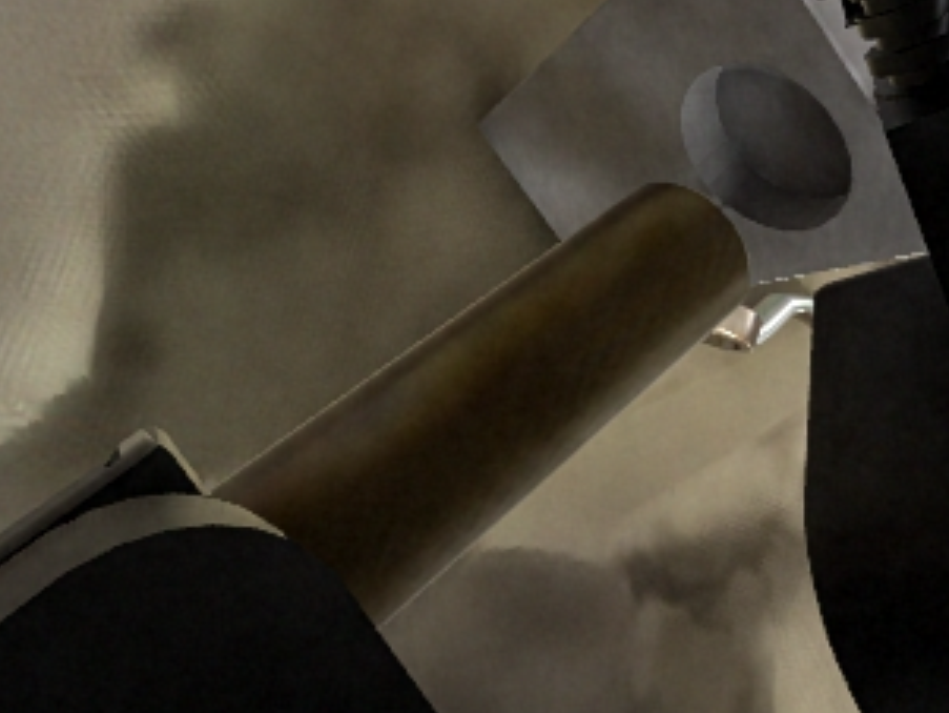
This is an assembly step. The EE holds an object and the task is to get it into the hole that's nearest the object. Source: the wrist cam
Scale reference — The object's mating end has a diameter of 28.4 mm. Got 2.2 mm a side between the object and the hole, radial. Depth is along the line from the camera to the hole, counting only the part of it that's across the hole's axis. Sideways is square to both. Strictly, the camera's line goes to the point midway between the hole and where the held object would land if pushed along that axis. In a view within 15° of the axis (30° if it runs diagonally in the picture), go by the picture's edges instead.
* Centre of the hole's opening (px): (759, 152)
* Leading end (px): (692, 243)
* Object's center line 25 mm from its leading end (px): (601, 315)
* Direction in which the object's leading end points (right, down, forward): [0.73, -0.51, 0.46]
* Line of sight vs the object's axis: 51 degrees
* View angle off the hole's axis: 48 degrees
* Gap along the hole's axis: 10 mm
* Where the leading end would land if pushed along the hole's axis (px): (725, 211)

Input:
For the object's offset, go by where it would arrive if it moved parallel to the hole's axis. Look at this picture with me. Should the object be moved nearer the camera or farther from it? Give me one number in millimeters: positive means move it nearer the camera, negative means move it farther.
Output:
+18 mm

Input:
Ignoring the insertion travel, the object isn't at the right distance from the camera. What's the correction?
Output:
Bring it closer to the camera.

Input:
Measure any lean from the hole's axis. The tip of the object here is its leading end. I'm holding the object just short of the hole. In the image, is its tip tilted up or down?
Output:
Down

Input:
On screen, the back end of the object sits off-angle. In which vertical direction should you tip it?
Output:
Down

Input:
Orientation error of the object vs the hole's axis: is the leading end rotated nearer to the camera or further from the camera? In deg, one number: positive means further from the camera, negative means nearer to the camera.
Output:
5

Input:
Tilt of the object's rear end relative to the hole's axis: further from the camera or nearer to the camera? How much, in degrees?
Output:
5 degrees nearer
